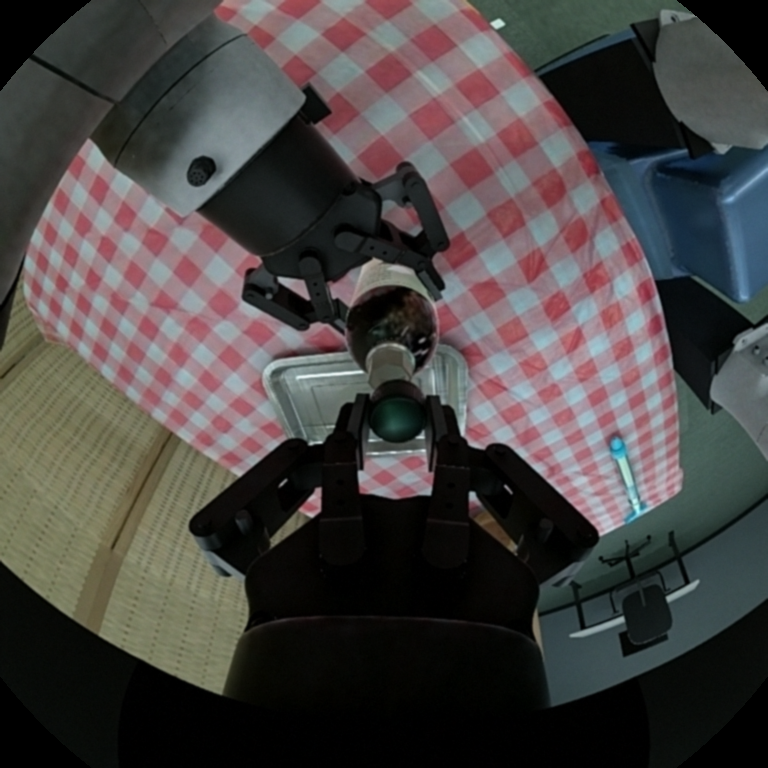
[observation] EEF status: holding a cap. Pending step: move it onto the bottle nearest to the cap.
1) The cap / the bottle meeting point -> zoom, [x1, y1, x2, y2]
[340, 340, 450, 450]
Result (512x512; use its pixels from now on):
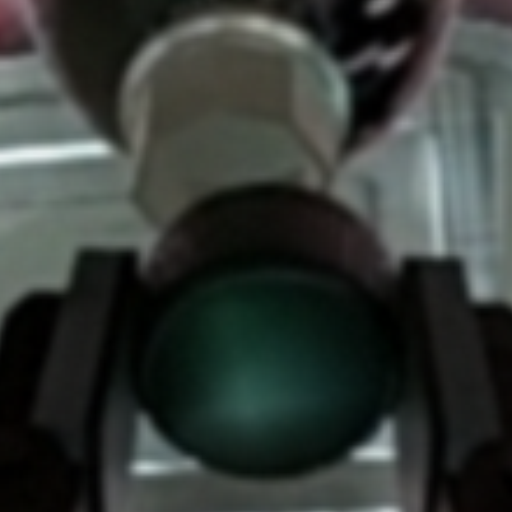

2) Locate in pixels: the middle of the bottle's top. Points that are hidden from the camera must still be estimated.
(231, 187)

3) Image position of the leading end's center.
(269, 295)

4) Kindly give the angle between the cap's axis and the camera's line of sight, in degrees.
31°

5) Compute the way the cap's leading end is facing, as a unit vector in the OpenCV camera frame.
[0.05, -0.46, 0.89]

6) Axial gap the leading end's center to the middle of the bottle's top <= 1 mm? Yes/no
no

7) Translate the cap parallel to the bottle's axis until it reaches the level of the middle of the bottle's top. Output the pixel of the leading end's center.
(270, 237)

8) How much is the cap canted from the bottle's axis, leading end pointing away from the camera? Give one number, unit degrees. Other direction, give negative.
11

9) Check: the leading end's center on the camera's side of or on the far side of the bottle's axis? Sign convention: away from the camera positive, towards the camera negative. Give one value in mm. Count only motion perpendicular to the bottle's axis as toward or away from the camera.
7.5

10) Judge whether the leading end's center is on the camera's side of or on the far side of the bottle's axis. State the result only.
far side

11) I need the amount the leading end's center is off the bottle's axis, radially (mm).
8.9 mm
